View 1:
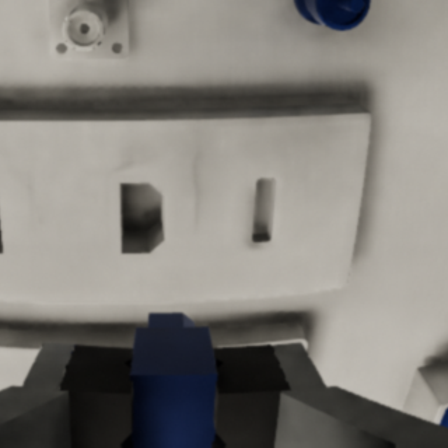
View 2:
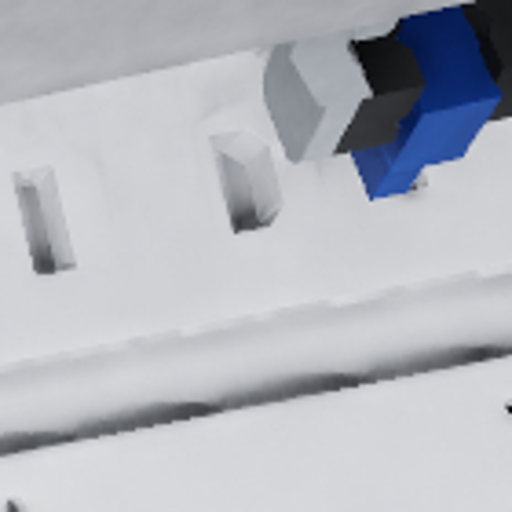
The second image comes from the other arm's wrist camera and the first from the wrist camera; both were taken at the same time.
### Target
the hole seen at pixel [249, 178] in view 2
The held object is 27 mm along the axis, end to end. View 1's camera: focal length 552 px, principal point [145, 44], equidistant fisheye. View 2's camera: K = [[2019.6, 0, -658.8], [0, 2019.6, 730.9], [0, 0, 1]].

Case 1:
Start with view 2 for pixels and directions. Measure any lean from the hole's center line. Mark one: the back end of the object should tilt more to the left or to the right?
right
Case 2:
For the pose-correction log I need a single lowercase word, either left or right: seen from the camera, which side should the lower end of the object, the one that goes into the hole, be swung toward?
left
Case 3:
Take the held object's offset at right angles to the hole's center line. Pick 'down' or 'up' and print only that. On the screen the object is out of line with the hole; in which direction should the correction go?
up
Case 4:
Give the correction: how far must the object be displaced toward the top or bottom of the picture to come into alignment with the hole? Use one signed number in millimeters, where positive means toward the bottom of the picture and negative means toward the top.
-9 mm
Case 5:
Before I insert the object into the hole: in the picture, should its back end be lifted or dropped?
Dropped
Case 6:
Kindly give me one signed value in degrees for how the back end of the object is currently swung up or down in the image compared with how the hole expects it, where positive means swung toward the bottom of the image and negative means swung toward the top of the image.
-13°
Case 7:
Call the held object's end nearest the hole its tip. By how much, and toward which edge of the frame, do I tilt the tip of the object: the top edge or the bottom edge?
13° toward the top edge
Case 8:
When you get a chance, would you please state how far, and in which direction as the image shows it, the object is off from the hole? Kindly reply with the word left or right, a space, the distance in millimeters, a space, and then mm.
right 6 mm
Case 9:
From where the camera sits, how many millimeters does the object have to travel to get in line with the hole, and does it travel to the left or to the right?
6 mm, to the left
